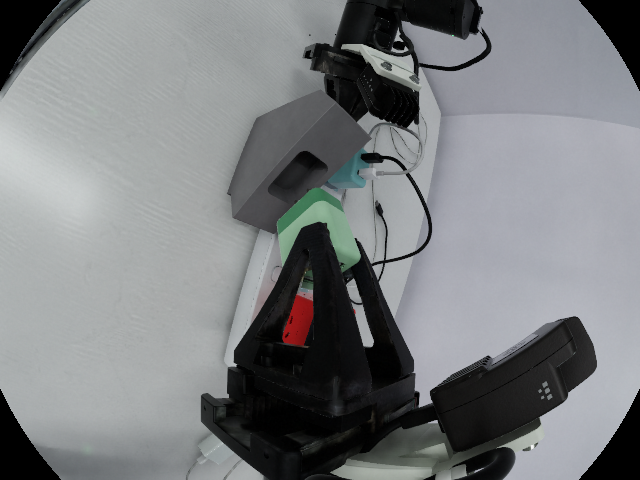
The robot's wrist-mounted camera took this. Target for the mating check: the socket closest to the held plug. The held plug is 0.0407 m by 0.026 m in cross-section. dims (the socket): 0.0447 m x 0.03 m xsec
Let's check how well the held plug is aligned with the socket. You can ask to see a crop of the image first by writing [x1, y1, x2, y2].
[200, 110, 340, 250]
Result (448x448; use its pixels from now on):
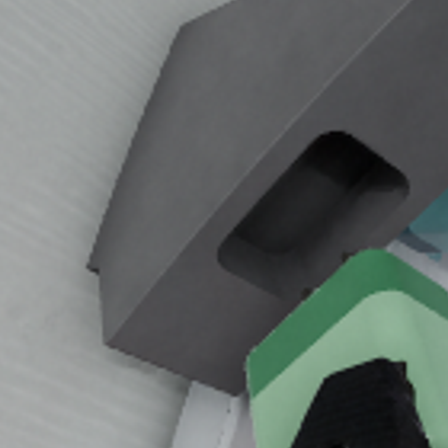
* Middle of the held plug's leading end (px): (332, 275)
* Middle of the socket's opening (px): (313, 221)
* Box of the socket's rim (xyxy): [206, 120, 419, 307]
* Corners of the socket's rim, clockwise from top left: (331, 120), (419, 185), (298, 307), (206, 260)
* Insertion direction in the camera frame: [-0.30, -0.74, 0.60]
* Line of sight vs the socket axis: 38 degrees
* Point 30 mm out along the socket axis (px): (347, 302)
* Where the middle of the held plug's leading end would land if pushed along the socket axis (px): (309, 222)
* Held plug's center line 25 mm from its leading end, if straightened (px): (365, 355)
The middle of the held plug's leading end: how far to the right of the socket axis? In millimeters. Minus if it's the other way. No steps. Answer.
-0.8
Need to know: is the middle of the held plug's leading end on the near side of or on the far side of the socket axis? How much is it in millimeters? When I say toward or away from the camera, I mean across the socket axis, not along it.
Near side, 0.2 mm
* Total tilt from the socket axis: 6 degrees
